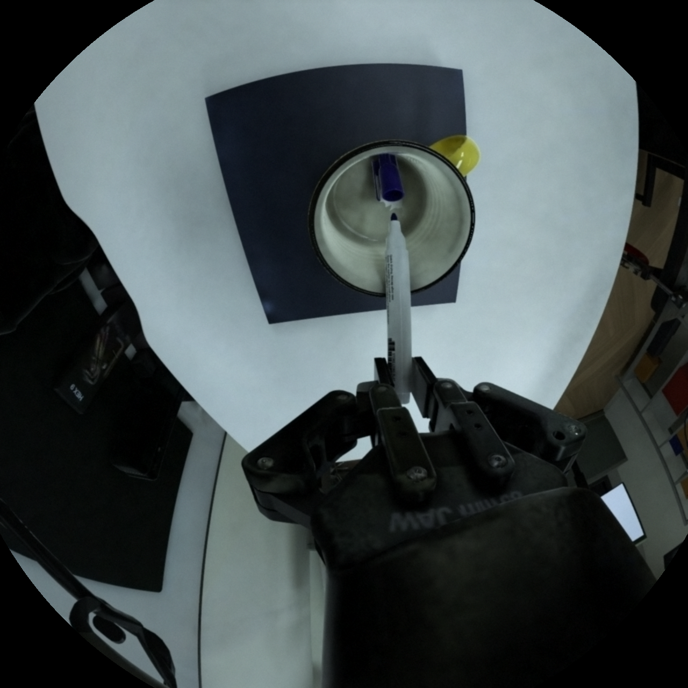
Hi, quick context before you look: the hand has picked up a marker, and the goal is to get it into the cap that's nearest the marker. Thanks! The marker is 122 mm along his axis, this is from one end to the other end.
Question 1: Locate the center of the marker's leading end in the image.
(393, 212)
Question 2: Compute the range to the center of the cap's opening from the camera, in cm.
19.8 cm
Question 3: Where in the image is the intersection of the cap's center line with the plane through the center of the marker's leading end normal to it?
(396, 215)
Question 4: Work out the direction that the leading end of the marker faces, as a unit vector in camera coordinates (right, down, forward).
[-0.01, -1.00, 0.02]
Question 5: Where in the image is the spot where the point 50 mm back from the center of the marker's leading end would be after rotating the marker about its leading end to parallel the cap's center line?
(403, 283)
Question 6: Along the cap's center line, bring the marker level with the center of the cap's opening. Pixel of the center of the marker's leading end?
(390, 193)
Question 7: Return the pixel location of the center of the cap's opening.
(393, 195)
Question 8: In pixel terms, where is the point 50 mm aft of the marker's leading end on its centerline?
(397, 284)
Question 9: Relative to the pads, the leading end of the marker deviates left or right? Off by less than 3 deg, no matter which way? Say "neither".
neither
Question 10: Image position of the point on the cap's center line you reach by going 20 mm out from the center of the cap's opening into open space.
(397, 219)
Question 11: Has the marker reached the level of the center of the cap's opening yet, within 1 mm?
no
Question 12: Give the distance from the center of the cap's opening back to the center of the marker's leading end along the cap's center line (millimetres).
17 mm
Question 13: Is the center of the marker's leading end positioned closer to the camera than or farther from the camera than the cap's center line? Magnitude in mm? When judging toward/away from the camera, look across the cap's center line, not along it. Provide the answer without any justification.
closer, 4 mm
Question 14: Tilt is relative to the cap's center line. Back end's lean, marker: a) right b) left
b
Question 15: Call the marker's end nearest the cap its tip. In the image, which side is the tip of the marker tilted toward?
Right
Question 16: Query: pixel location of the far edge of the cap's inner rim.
(394, 200)
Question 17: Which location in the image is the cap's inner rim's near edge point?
(392, 190)
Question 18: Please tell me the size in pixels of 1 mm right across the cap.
1.4
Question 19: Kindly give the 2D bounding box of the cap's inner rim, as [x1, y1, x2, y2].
[383, 190, 402, 200]
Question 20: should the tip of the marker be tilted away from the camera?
yes
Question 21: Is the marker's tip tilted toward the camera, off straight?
Yes.
